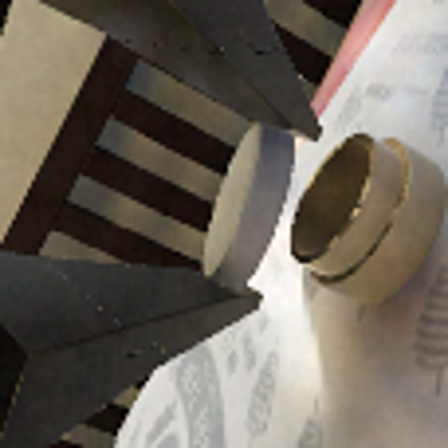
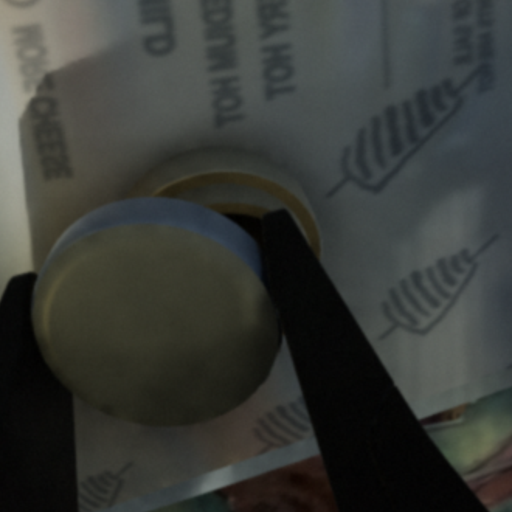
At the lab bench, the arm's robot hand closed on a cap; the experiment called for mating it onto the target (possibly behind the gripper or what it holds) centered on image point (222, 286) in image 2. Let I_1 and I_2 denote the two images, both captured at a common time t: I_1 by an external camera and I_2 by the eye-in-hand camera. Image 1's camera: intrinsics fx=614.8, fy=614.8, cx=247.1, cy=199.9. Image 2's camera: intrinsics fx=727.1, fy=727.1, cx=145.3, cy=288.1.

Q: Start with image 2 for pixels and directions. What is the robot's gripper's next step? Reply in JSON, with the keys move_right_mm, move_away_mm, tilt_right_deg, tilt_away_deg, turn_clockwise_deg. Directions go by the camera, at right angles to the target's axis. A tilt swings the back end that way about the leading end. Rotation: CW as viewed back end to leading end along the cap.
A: {"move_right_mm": 11.1, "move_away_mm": 5.5, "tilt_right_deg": 9, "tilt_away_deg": 4, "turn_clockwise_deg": 0}
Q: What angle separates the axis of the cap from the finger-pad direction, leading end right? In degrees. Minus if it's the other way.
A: 0
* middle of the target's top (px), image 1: (329, 197)
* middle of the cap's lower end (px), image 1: (262, 210)
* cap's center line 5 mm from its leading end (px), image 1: (243, 203)
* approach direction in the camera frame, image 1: [0.85, 0.43, 0.29]
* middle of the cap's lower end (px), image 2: (159, 305)
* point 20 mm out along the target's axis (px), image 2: (237, 359)
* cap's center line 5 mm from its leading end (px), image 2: (155, 322)
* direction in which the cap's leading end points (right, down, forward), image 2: [0.14, -0.53, 0.84]
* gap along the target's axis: 11 mm
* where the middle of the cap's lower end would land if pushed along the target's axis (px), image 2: (156, 269)
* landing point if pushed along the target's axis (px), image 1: (299, 228)
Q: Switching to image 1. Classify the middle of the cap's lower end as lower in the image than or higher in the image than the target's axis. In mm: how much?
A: lower, 10 mm
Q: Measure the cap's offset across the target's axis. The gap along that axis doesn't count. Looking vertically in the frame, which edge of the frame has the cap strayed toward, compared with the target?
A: The bottom edge
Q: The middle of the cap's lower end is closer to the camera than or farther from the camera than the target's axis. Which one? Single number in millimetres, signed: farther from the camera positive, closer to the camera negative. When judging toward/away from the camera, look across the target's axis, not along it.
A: 7
